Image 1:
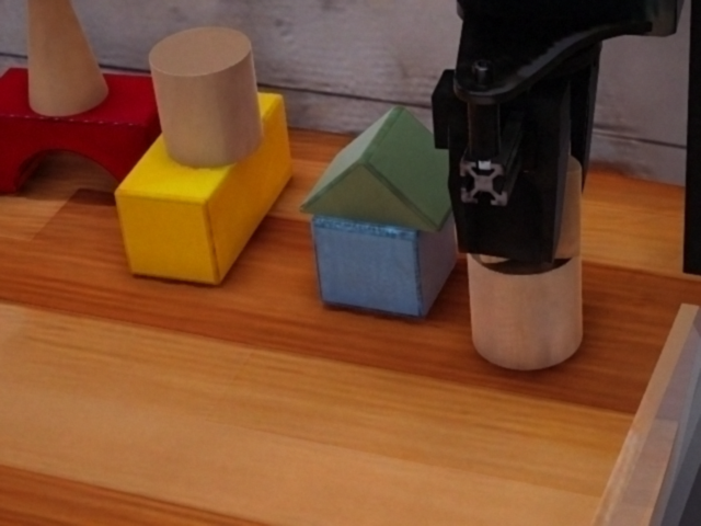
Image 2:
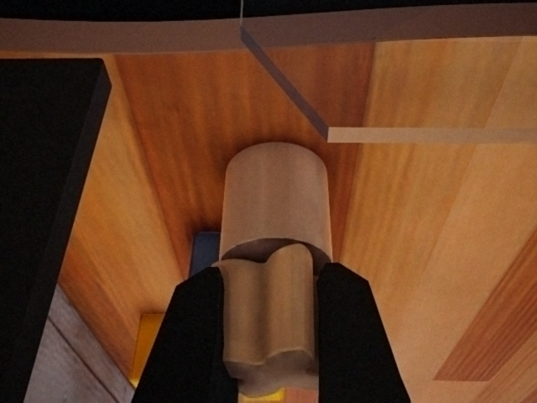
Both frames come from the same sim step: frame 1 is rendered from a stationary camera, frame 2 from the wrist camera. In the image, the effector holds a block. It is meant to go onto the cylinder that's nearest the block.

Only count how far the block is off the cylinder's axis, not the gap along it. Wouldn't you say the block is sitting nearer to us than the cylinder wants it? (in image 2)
Yes
